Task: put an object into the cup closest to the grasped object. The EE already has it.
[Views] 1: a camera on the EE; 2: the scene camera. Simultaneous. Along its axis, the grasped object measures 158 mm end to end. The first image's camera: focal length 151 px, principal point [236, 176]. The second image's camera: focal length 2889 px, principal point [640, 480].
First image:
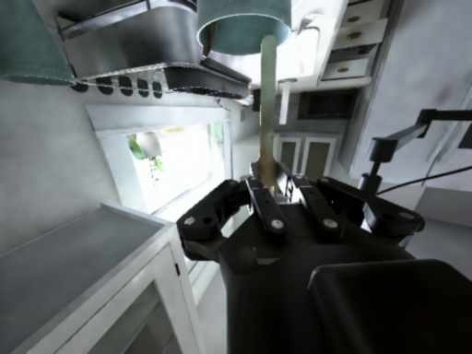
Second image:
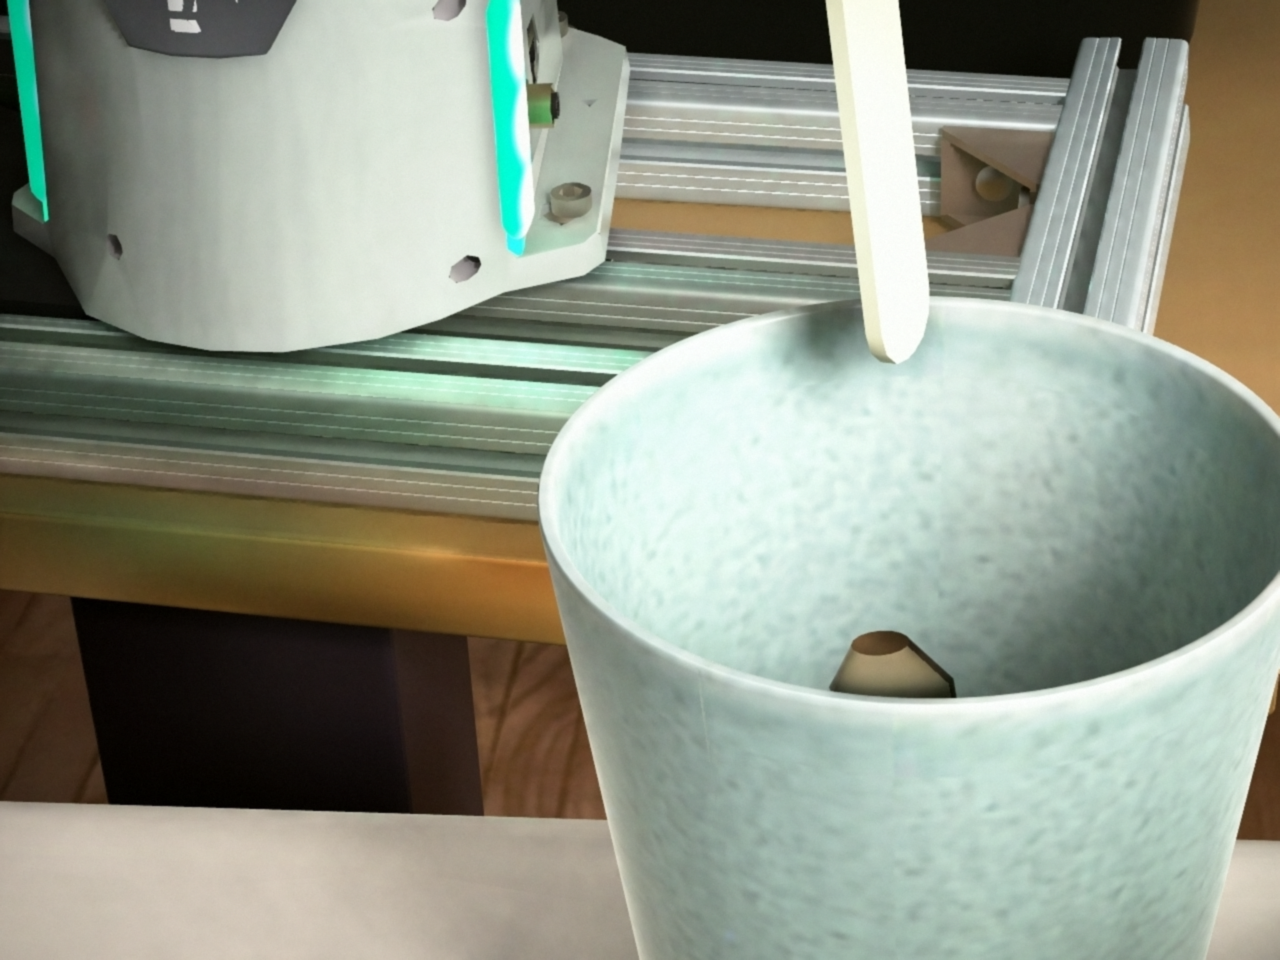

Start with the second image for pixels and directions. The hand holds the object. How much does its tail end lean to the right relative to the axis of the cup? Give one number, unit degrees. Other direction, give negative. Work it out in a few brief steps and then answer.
Leading end at [902, 354]
30 mm back along its center line: [877, 127]
If it were straight, that would be at [903, 132]
The difference has a component of 26.6 px to the left
At about 8.5 px/mm, that's 26.6 / 8.5 = 3.1 mm
Its tail end leans asin(3.1 / 30) = 6° that way, so its leading end points to the right
=> -6
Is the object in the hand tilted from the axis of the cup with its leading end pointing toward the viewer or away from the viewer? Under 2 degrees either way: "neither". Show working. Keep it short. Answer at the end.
Leading end at [902, 354]
30 mm back along its center line: [877, 127]
If it were straight, that would be at [903, 132]
The difference has a component of 6.5 px away from the viewer
At about 3.58 px/mm, that's 6.5 / 3.58 = 1.8 mm
Its tail end leans asin(1.8 / 30) = 3° that way, so its leading end points toward the viewer
=> toward
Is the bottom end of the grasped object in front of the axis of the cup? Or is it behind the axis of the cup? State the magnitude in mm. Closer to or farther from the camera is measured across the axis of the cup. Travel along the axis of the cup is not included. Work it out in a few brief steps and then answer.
The second image: leading end at [902, 354], cup at [922, 478]
The first image: leading end at [269, 35], cup at [243, 40]
Let g be the gap along the axis, d the offset away from the second image's camera, and s the offset to the right in the second image
s ≈ -2.4 mm
In the second image it looks 15.2 mm out along the axis: 0.85 g + 0.53 d = 15.2
In the first image it looks 23.2 mm across the axis (right is positive): 0.92 d + 0.39 s = 23.2
Solving: g = 1.5 mm, d = 26.2 mm
=> behind, 26.2 mm
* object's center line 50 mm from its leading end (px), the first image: [267, 96]
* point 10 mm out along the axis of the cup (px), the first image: [243, 52]
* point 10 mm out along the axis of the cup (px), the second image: [922, 403]
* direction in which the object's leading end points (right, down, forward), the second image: [0.14, 0.88, 0.46]
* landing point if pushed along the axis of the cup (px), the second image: [902, 367]
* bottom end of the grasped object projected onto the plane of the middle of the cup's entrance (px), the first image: [269, 33]
